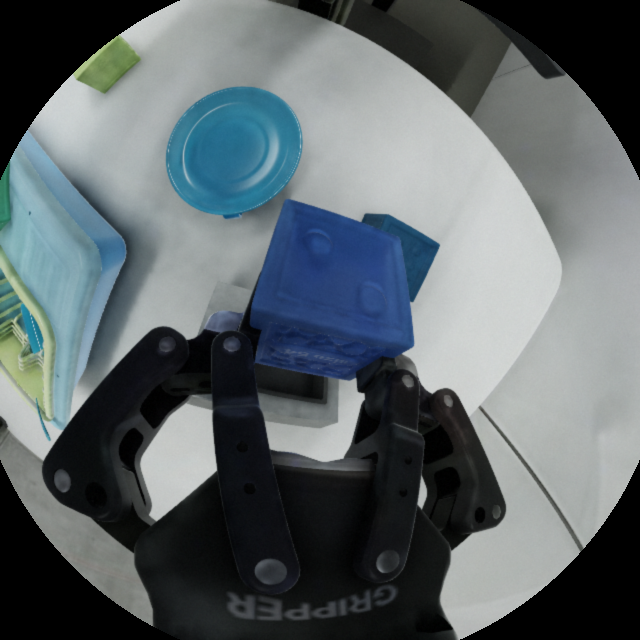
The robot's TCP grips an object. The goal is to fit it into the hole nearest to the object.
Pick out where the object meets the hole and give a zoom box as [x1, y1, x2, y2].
[220, 230, 440, 450]
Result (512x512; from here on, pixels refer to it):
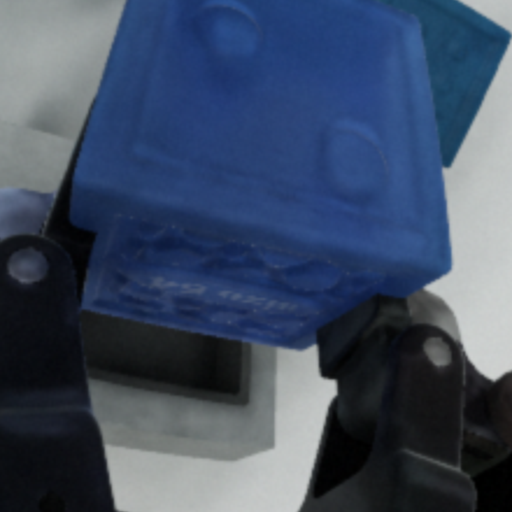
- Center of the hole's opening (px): [156, 288]
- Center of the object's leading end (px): [201, 219]
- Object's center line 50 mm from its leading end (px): [285, 84]
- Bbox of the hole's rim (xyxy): [46, 187, 246, 395]
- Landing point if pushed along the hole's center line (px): [153, 289]
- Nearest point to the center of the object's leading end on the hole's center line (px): [205, 218]

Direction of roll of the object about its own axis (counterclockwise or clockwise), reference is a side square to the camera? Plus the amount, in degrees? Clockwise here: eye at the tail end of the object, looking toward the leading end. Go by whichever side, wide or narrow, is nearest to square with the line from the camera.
Counterclockwise, 22°

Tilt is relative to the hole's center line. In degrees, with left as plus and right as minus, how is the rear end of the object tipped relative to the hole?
+5°

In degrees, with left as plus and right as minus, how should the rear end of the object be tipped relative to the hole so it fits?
-5°

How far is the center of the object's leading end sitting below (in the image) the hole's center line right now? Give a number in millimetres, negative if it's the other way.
0.5

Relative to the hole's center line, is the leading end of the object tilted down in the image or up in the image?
Up
